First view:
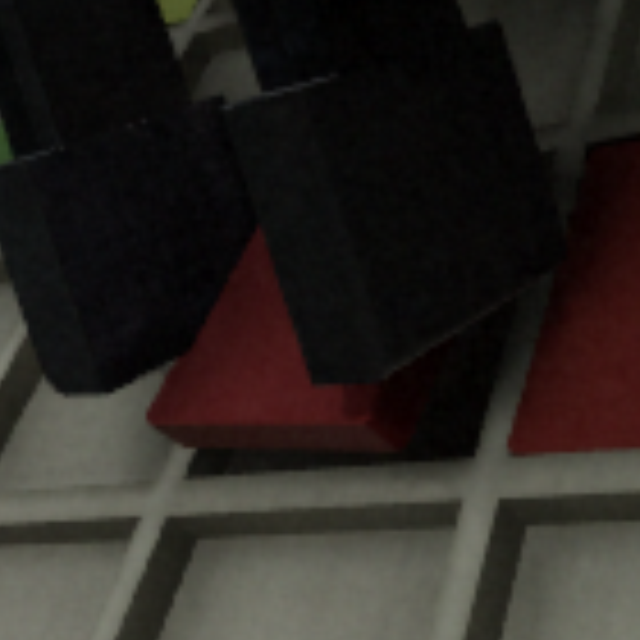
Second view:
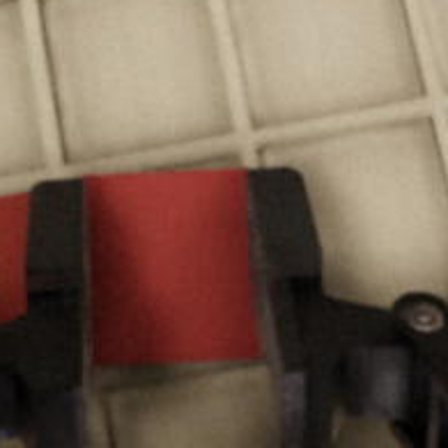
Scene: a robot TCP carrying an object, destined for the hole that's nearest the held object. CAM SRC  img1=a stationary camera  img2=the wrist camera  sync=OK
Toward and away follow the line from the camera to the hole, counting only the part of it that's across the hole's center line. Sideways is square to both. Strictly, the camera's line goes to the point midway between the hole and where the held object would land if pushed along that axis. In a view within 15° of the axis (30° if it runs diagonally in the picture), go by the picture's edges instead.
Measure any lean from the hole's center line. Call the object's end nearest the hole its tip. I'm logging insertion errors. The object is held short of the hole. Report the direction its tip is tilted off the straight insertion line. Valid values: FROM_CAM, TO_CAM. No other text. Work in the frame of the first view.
TO_CAM
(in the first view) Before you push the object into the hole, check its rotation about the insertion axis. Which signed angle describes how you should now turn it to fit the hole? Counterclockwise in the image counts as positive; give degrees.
+8°
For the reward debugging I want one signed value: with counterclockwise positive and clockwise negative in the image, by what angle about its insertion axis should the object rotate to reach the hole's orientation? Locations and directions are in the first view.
8°
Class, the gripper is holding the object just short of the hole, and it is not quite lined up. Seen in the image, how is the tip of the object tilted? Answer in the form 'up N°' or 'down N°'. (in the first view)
up 4°
